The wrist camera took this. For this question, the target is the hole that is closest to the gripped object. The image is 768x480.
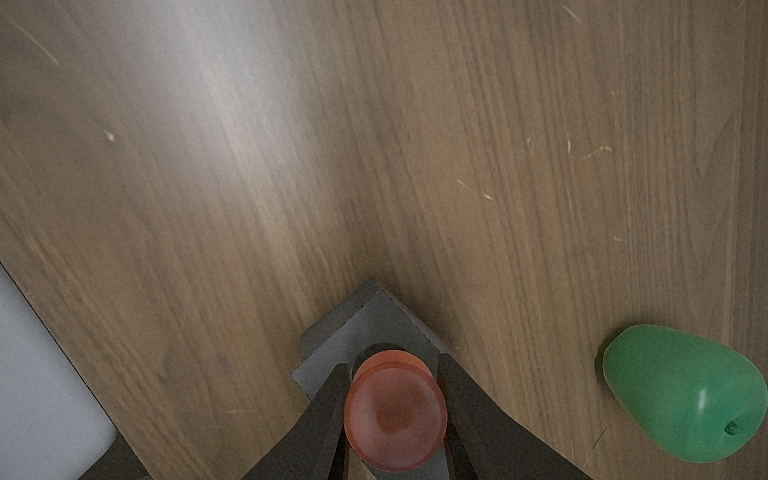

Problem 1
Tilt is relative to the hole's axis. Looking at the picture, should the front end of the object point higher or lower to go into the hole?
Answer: lower
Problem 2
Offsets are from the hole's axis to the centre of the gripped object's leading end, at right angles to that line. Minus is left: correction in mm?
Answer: -2.6 mm
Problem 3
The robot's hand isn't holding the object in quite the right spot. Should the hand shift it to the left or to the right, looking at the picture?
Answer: It should shift it to the left.
